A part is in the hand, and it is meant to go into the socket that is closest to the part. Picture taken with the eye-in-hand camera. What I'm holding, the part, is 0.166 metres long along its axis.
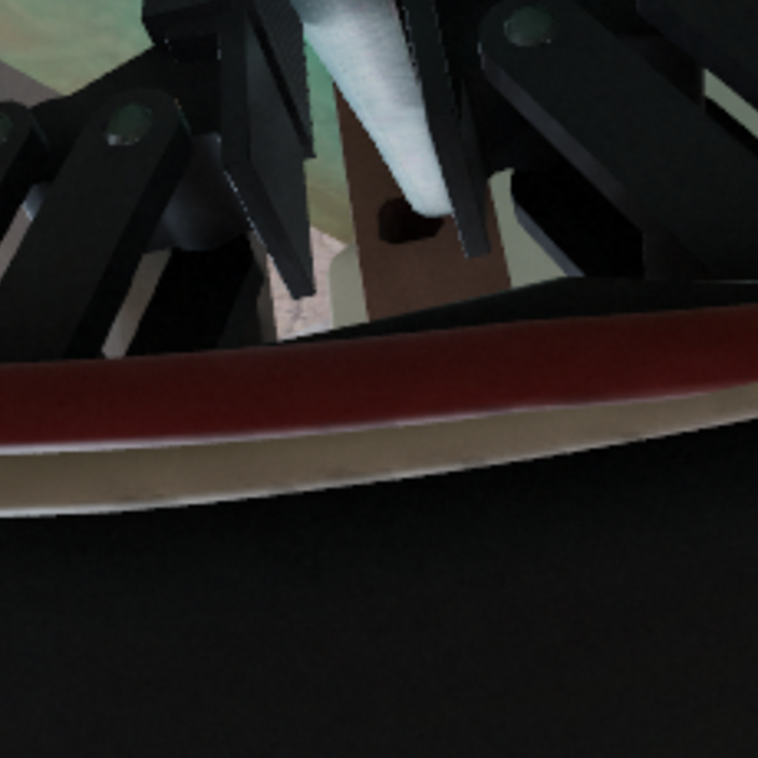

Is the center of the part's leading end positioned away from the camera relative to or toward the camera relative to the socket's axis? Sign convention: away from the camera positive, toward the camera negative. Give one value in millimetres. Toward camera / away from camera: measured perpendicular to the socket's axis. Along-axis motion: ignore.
0

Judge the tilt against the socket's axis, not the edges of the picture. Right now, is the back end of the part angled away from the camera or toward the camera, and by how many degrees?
Toward the camera, 14 degrees

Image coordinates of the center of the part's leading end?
(441, 196)

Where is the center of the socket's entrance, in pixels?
(409, 218)

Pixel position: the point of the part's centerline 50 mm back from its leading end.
(408, 122)

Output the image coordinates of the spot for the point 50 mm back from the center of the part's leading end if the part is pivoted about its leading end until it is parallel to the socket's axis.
(393, 36)

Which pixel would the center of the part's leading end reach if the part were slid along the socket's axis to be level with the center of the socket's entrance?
(444, 204)
